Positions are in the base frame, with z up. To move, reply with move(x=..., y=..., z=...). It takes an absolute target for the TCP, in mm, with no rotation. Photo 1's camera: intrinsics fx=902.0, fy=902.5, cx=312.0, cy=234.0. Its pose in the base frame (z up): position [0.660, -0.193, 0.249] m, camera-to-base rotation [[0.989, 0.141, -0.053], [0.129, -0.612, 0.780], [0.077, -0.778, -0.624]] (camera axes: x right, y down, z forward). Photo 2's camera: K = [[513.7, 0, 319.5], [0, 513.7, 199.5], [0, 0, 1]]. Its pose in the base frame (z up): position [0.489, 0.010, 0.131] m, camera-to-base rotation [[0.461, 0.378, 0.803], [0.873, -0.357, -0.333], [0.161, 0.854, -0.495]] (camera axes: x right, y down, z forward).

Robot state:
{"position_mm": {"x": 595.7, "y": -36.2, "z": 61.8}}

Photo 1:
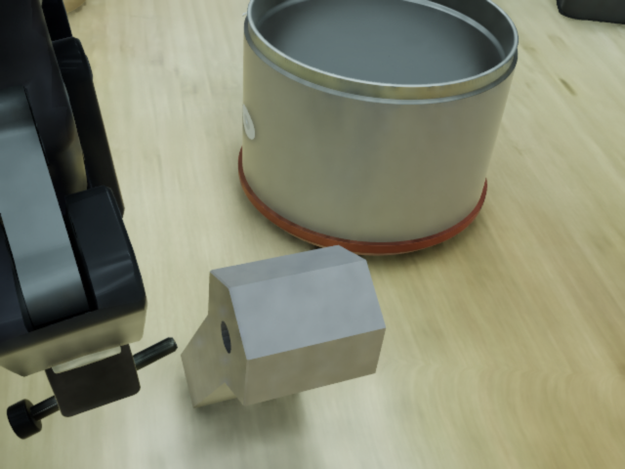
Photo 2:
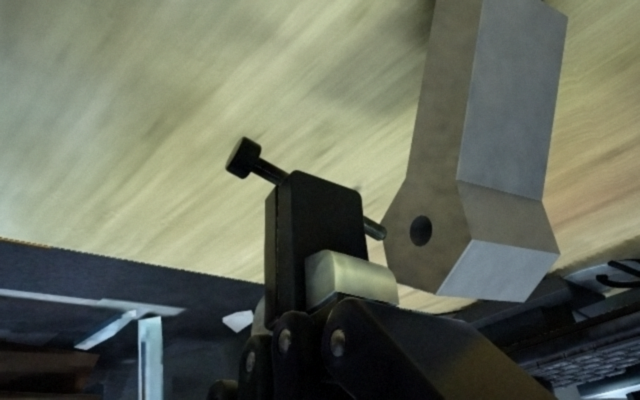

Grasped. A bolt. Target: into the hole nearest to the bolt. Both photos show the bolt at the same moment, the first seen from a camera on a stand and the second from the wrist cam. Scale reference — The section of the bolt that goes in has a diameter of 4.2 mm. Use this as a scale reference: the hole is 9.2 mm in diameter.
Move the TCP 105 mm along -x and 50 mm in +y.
move(x=490.7, y=13.8, z=61.8)
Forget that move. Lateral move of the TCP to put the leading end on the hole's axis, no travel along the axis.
move(x=595.3, y=-35.6, z=58.7)
